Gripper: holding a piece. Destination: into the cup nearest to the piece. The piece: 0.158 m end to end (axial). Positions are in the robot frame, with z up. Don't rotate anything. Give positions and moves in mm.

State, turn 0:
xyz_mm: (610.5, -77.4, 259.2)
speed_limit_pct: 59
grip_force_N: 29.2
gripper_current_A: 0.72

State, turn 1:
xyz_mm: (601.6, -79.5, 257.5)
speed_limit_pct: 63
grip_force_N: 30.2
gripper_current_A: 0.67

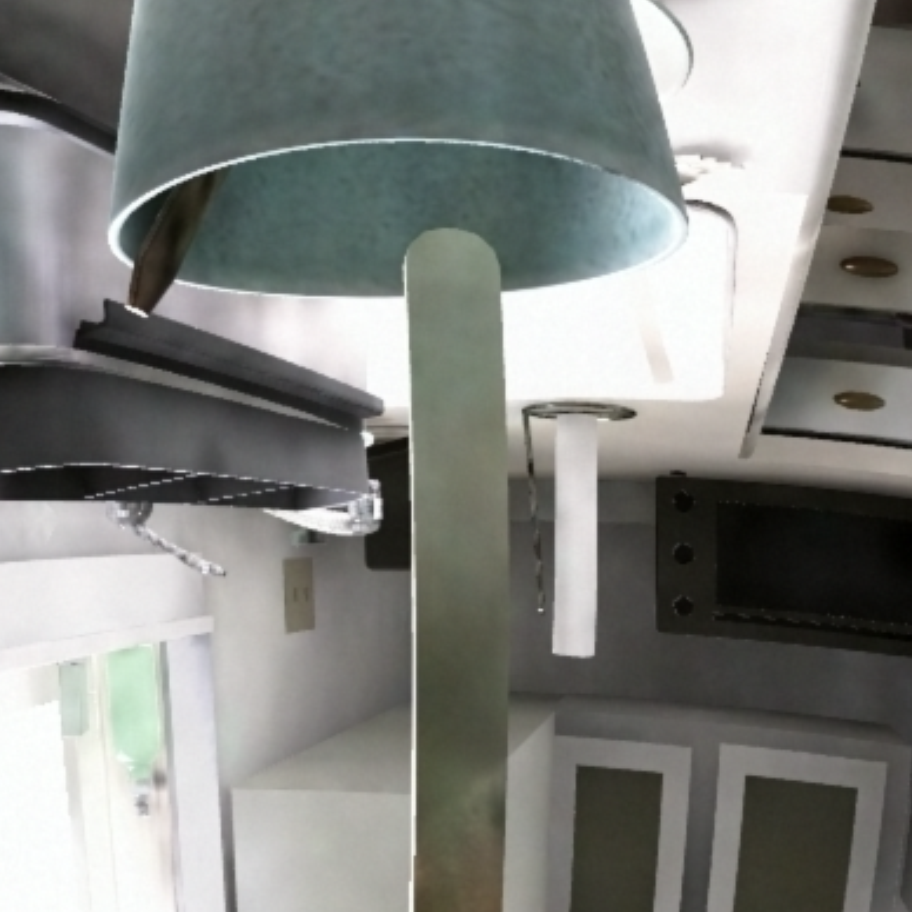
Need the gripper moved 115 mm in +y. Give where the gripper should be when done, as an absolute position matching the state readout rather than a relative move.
(601.6, 35.5, 257.5)
